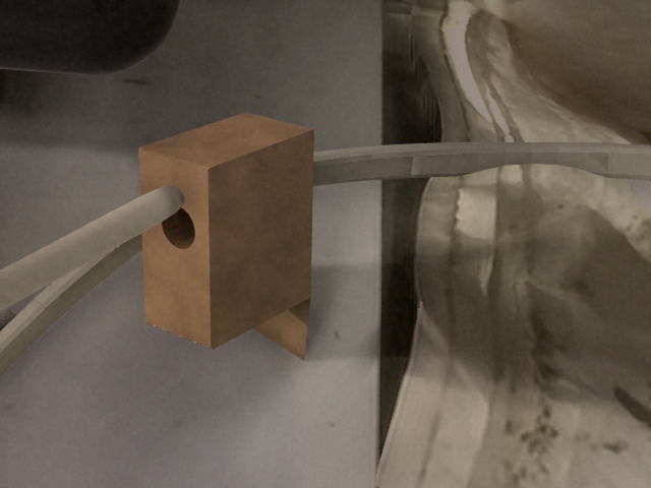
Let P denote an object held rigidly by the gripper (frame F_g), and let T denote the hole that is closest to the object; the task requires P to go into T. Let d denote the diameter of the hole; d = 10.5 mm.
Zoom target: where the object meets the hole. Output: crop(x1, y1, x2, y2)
crop(90, 120, 290, 320)
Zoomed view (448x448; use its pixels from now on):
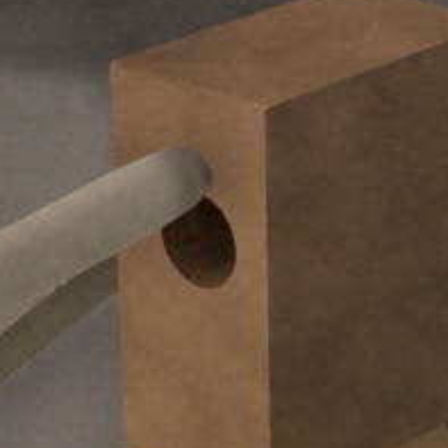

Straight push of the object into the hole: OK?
No. Tilt the object's back end 6 deg toward the top of the picture and 7 deg nearer to the camera, pivoting on its leading end. Move the object 7 mm toward the bottom of the picture and 6 mm further from the camera. Then guide it straight in.

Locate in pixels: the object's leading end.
[201, 164]

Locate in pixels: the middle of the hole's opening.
[198, 239]

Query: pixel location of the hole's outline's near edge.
[231, 227]

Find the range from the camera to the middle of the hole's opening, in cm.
28.1 cm

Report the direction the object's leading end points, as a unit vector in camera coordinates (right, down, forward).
[0.64, -0.41, 0.65]

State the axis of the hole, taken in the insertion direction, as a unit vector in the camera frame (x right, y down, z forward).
[0.60, -0.30, 0.74]

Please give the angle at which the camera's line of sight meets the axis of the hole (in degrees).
48

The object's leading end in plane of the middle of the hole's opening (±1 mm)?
yes

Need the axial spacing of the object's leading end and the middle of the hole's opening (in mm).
1

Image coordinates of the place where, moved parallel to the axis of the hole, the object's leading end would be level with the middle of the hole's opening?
[206, 163]
